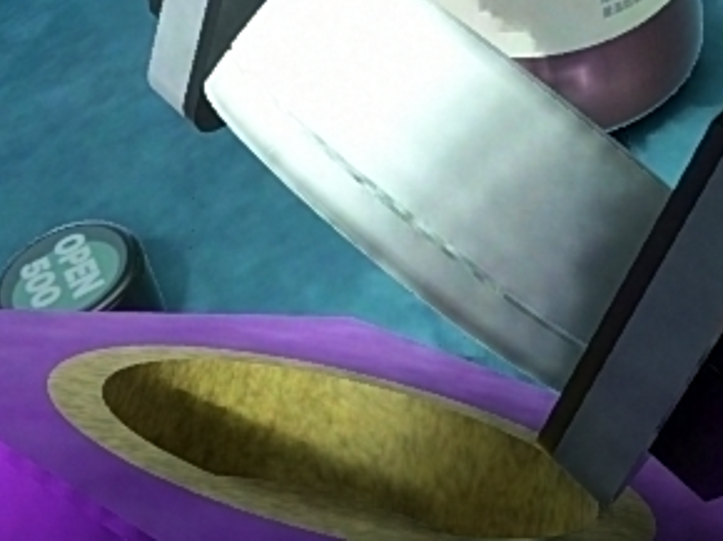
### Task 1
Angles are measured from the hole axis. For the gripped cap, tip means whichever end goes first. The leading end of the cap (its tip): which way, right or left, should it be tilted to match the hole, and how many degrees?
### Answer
Right, 26°
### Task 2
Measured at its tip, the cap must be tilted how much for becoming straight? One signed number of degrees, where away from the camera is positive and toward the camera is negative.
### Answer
-2°
